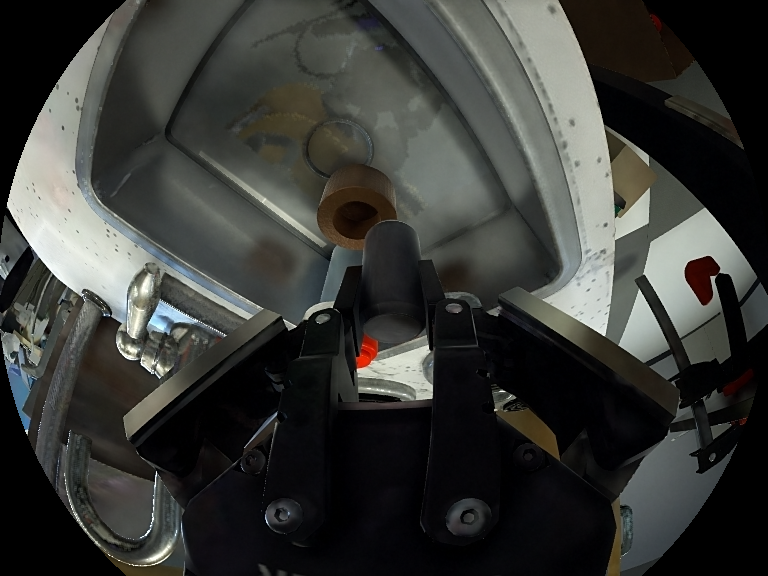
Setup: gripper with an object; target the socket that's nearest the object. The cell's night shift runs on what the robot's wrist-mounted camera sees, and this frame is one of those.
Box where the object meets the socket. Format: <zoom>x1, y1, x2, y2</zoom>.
<zoom>230, 110, 490, 370</zoom>
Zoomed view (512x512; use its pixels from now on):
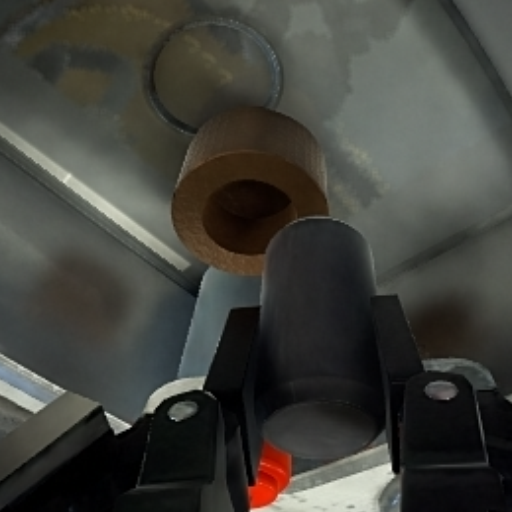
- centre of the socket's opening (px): (249, 219)
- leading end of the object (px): (318, 251)
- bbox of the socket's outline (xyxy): [201, 179, 297, 255]
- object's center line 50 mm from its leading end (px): (320, 413)
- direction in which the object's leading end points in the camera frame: [0.01, -0.77, 0.64]
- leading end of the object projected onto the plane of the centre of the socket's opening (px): (316, 206)

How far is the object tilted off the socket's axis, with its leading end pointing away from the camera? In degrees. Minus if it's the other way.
1.4

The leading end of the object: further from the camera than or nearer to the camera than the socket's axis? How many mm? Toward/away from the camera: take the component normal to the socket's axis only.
nearer, 5.6 mm

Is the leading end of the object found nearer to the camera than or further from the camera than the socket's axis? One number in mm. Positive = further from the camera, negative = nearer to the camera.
-5.6
